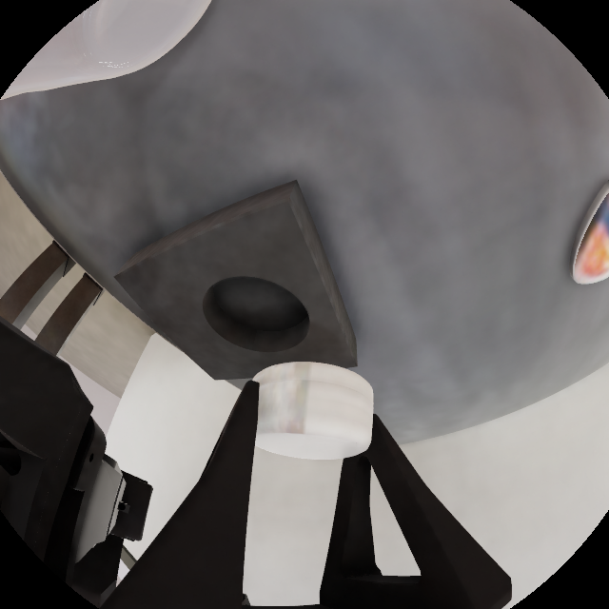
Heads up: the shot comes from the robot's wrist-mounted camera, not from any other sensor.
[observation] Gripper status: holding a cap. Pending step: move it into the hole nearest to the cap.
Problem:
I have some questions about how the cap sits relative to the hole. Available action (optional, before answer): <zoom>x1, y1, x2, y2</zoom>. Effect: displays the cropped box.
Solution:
<zoom>150, 180, 460, 490</zoom>
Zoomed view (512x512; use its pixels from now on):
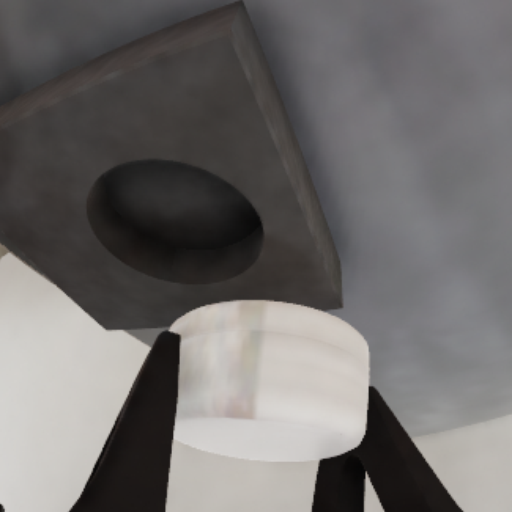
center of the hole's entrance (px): (172, 231)
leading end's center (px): (267, 350)
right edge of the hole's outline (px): (262, 247)
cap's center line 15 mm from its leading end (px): (261, 417)
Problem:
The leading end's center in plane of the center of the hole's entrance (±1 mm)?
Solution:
no
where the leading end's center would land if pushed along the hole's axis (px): (274, 261)
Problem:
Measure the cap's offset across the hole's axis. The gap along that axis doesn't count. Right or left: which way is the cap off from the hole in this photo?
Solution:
It's off to the right.
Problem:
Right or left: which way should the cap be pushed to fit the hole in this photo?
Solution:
It should be pushed to the left.
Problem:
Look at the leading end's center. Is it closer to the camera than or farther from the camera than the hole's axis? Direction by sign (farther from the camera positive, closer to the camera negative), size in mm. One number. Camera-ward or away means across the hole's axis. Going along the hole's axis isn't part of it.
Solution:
4
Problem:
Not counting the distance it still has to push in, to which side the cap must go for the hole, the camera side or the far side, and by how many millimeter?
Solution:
To the camera side, 4 mm.
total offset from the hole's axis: 26 mm
